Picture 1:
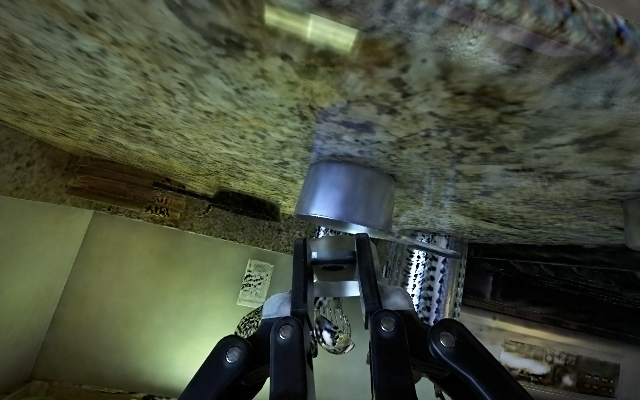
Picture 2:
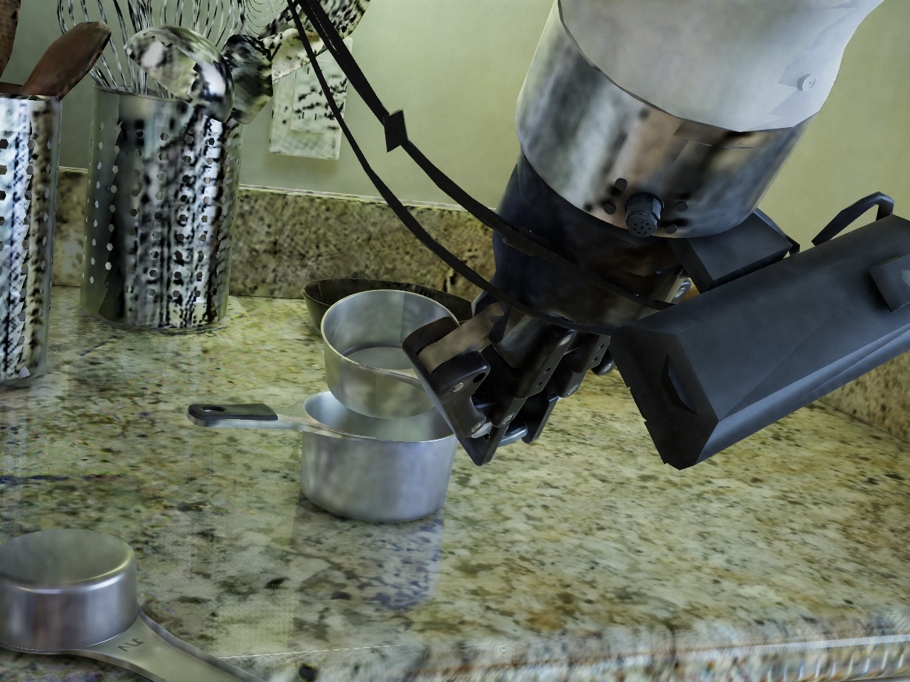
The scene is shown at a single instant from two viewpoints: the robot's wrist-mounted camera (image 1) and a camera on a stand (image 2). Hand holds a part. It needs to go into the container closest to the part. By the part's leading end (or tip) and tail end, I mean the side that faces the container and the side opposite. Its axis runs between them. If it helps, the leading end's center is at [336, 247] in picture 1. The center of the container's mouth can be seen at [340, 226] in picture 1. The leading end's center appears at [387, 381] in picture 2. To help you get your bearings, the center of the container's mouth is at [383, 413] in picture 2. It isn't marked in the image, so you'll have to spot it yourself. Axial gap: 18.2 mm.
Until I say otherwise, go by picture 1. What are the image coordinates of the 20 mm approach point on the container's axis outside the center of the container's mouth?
[335, 249]
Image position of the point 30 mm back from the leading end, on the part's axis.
[338, 284]
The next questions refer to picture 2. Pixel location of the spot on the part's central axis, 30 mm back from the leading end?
[390, 335]
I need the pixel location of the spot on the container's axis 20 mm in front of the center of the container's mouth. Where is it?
[388, 377]
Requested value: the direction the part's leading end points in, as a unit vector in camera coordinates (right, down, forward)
[-0.09, 0.81, 0.58]
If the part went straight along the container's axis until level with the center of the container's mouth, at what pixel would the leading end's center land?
[383, 414]
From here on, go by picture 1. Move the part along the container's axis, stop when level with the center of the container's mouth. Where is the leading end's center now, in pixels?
[341, 226]
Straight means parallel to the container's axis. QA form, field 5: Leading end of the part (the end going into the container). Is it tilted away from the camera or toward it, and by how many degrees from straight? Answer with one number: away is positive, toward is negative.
18°
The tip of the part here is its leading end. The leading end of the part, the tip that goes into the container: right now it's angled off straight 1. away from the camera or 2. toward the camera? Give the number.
1
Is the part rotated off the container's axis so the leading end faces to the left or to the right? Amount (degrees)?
Left, 14°
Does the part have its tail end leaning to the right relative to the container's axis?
Yes
